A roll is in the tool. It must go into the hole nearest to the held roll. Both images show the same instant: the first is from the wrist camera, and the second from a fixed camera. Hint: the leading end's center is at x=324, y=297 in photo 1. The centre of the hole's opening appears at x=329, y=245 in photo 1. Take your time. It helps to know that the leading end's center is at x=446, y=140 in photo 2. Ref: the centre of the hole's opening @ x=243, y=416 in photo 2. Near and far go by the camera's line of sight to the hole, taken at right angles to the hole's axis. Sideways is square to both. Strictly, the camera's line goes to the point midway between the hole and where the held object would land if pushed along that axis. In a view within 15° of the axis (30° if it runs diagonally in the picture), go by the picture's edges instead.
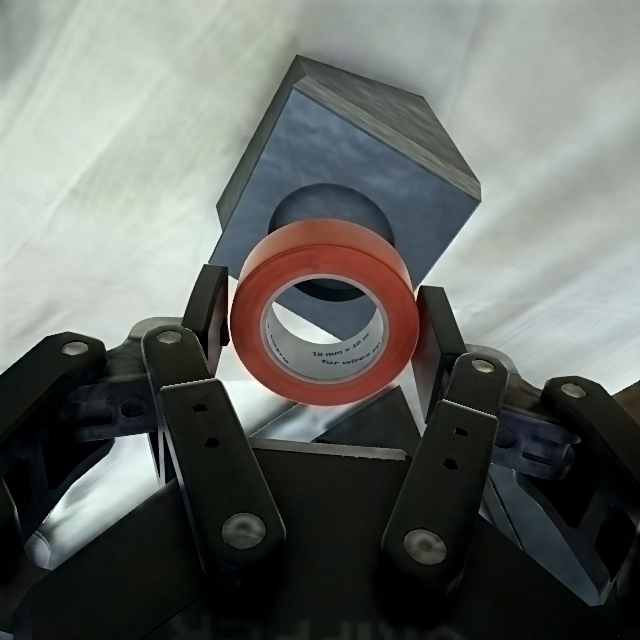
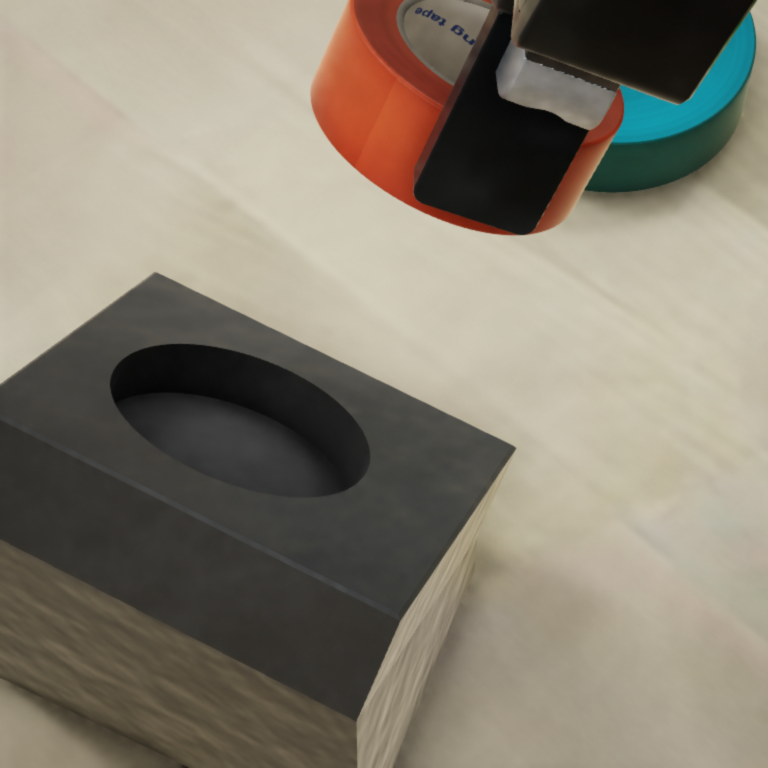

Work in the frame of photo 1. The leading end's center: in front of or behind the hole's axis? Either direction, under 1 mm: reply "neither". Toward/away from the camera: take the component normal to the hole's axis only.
in front
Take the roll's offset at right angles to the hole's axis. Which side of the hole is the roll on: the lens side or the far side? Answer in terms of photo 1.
the lens side
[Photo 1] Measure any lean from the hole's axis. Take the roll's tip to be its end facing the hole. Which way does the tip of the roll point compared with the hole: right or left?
Left
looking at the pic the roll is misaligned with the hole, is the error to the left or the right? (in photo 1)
to the right
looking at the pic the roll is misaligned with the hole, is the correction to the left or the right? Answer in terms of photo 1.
to the left
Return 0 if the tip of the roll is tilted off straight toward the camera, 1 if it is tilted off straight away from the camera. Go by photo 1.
1
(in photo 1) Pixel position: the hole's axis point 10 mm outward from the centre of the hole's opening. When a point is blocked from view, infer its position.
x=325, y=254
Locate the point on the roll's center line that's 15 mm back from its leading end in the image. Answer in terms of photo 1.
x=324, y=322
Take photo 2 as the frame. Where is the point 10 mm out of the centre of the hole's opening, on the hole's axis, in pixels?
x=259, y=374
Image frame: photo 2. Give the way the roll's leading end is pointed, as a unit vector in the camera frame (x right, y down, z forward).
[-0.38, 0.72, 0.58]
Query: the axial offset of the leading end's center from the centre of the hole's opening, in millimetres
70.6 mm
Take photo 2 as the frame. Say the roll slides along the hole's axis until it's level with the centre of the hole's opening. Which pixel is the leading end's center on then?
x=316, y=464
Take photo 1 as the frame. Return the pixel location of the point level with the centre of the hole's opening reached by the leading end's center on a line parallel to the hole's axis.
x=359, y=216
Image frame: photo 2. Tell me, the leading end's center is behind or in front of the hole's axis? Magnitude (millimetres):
in front, 7.6 mm
